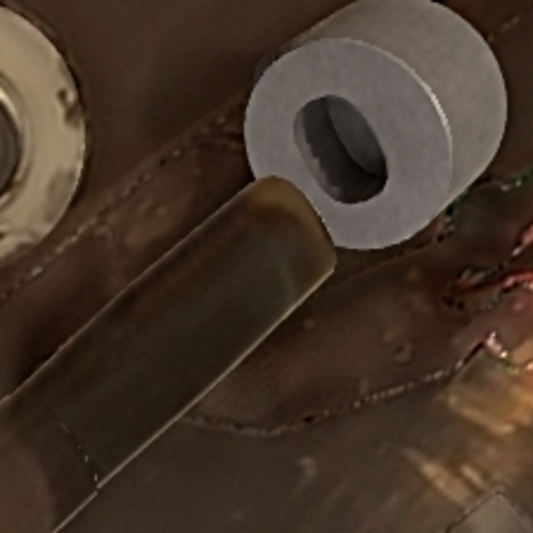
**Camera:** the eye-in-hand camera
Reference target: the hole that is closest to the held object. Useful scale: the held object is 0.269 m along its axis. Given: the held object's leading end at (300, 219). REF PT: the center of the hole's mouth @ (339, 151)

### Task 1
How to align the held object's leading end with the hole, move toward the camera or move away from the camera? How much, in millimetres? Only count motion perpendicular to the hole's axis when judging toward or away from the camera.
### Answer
away, 8 mm
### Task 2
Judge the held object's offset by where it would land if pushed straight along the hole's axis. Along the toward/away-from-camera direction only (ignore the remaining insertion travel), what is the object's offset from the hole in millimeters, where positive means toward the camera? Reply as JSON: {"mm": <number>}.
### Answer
{"mm": 8}
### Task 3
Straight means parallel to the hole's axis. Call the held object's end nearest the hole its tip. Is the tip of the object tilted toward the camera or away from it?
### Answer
toward
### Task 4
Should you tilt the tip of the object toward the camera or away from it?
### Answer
away
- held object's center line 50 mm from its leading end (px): (110, 386)
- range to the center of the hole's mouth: 22.6 cm
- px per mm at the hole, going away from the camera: 4.4
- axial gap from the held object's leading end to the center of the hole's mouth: 27 mm
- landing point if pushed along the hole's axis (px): (384, 147)
